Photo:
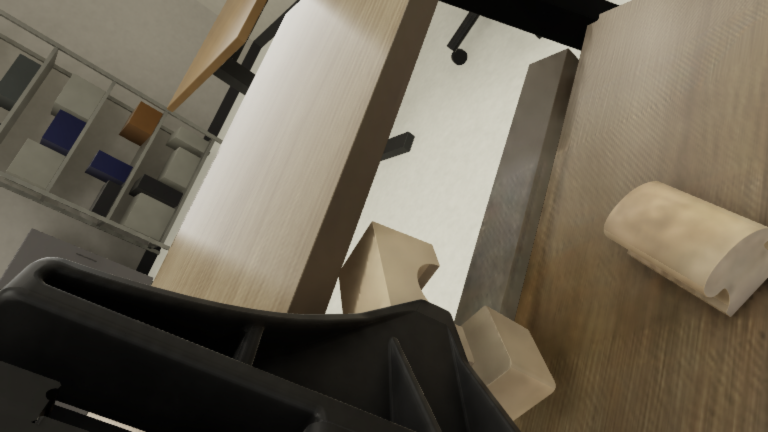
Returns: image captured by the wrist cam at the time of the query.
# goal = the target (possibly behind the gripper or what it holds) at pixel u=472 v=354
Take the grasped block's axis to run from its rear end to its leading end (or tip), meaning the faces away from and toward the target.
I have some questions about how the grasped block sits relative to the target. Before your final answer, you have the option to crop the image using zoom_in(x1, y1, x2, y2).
zoom_in(290, 172, 550, 432)
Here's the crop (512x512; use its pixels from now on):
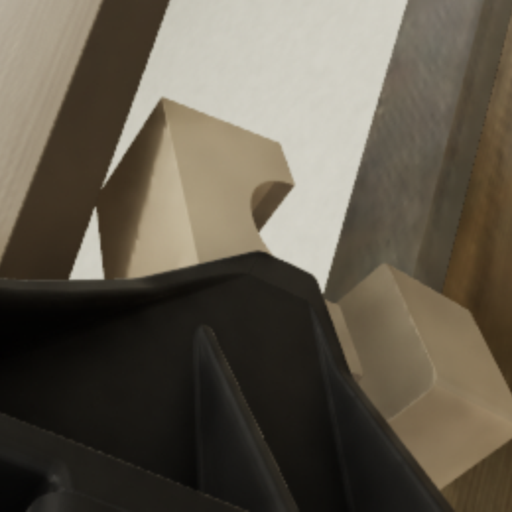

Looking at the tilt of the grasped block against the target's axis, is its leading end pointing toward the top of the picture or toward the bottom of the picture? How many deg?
Up, 8°

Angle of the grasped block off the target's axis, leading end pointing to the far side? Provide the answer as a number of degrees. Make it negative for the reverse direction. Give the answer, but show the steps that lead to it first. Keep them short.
Leading end at [275, 295]
20 mm back along its center line: [185, 266]
If it were straight, that would be at [199, 256]
The difference has a component of 9.6 px to the far side
At about 3.18 px/mm, that's 9.6 / 3.18 = 3.0 mm
Its rear end leans asin(3.0 / 20) = 9° that way, so its leading end points to the near side
=> -9

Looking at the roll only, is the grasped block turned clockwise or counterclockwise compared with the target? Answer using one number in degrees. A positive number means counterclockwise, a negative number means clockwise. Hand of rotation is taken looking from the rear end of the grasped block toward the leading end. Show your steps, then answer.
Across its leading end, its midline runs from [236, 344] to [317, 243]
Matched to the target, that would run from [236, 343] to [317, 243]
So it's rolled about 0°
=> 0

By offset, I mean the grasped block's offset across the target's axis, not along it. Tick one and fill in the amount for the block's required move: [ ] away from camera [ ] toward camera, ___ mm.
Toward camera, 3.6 mm

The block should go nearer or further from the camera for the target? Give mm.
Nearer, 3.6 mm.

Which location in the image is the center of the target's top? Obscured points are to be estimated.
[358, 359]

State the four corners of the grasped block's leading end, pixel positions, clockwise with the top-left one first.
[280, 142], [365, 375], [269, 481], [210, 237]

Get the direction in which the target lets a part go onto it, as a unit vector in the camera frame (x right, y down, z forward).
[0.74, 0.45, 0.50]

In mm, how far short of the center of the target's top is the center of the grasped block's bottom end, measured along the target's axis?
23.2 mm

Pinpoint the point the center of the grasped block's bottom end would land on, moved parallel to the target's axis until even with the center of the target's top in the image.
[354, 335]

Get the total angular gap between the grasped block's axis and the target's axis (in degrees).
12°
